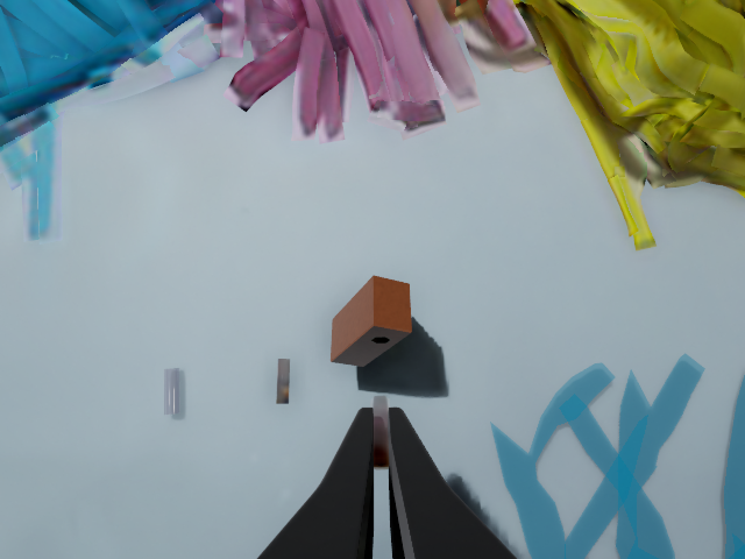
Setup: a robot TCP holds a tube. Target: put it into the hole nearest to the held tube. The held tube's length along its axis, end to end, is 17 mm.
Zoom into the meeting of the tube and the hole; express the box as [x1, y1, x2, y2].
[250, 280, 510, 540]
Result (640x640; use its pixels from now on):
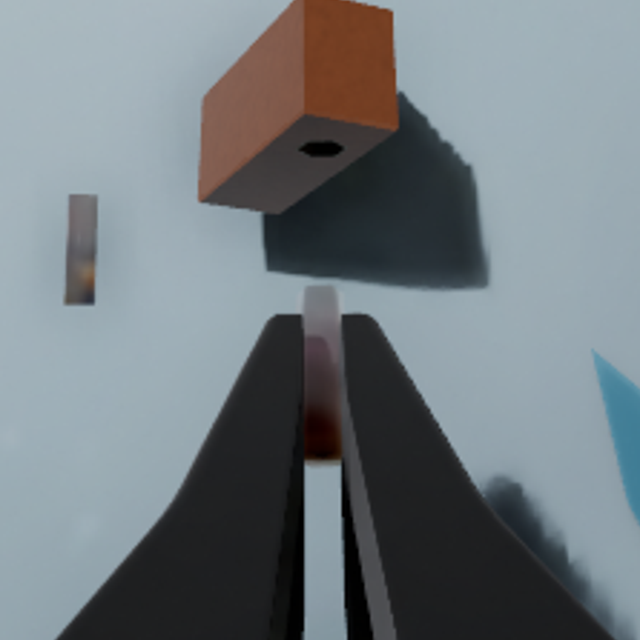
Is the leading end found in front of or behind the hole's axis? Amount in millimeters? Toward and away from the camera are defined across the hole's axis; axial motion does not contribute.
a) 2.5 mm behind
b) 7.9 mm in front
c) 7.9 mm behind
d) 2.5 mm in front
b
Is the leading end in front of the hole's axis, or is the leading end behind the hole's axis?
in front
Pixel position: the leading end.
[320, 294]
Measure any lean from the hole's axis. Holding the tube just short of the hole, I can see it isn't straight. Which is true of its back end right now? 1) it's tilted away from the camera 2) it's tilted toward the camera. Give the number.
2
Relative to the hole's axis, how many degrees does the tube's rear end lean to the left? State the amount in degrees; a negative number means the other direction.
0
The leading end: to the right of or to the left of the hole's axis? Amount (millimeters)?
0.3 mm left
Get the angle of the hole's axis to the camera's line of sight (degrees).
68
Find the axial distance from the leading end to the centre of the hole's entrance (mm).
19.5
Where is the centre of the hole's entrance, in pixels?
[321, 149]
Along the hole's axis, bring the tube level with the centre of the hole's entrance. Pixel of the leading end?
[318, 123]
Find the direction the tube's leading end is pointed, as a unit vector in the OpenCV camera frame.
[0.00, -0.75, 0.66]
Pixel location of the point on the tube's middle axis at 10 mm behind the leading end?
[322, 387]
